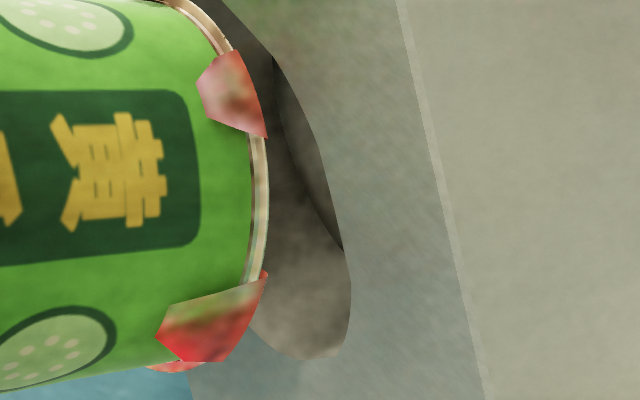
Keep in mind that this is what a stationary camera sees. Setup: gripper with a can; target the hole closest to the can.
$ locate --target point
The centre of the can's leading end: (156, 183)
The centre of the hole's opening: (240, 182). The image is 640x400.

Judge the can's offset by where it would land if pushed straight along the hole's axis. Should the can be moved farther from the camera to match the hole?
No
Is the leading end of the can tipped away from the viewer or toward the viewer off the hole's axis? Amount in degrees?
away, 16.1°
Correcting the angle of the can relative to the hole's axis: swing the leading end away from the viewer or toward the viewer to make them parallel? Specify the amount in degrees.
toward, 16.1°
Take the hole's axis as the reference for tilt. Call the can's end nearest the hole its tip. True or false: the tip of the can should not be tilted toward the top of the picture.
False
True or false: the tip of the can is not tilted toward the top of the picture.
True
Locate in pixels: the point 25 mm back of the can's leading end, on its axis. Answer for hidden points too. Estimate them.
(28, 192)
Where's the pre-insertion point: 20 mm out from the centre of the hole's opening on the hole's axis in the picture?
(139, 220)
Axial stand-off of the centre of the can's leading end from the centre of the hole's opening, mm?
12.9 mm
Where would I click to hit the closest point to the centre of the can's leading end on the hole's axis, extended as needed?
(175, 206)
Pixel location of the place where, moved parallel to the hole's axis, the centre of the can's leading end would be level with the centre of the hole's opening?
(219, 160)
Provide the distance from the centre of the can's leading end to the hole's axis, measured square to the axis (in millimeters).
7.6 mm
